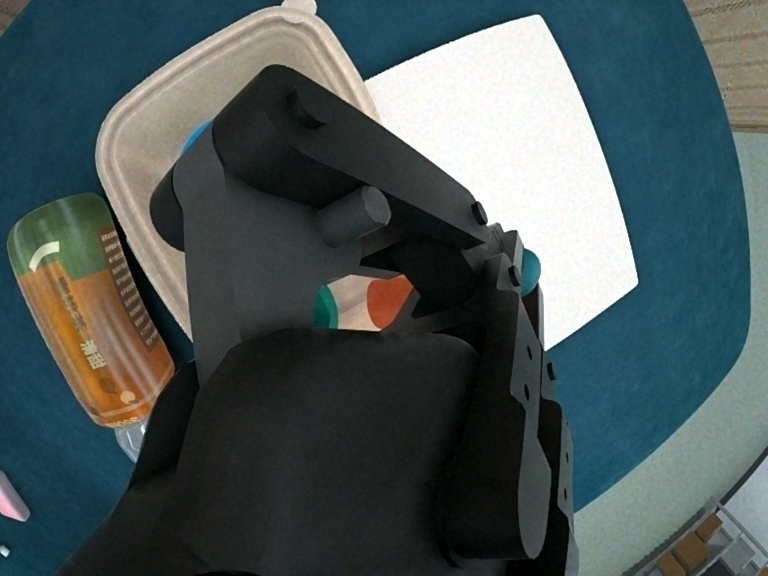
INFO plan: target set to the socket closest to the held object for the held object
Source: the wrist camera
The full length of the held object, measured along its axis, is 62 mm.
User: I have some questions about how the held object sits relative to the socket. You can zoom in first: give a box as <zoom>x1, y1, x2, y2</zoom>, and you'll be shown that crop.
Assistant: <zoom>250, 100, 630, 480</zoom>
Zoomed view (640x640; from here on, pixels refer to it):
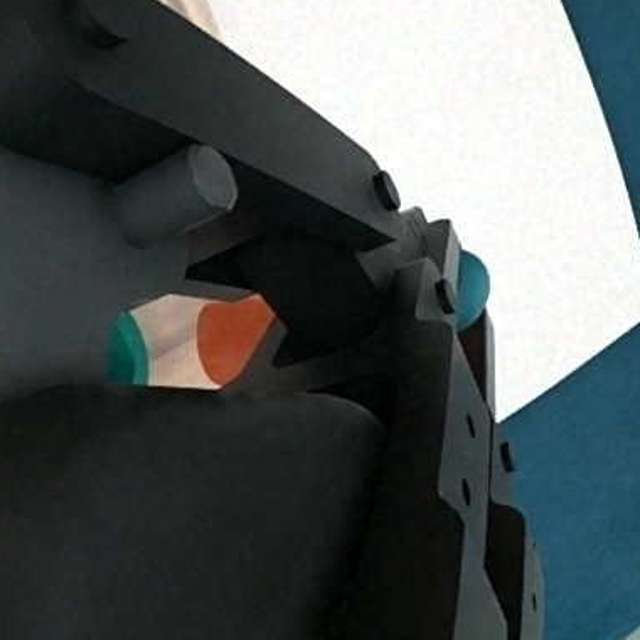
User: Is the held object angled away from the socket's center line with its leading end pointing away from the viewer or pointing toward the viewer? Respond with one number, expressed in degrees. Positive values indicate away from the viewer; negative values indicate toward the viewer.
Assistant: -2
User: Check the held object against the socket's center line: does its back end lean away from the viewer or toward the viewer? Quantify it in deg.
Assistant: 2 degrees away
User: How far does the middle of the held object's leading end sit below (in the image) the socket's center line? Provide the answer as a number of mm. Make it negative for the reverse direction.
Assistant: 1.7
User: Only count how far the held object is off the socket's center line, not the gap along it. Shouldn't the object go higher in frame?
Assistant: Yes
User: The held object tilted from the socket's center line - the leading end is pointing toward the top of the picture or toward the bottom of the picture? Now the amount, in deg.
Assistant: 2 degrees up
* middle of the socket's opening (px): [109, 358]
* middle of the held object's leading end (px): [215, 344]
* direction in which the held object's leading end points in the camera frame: [-0.89, 0.17, 0.43]
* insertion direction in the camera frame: [-0.86, 0.19, 0.46]
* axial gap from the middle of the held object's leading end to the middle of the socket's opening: 31.0 mm
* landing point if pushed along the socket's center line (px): [110, 365]
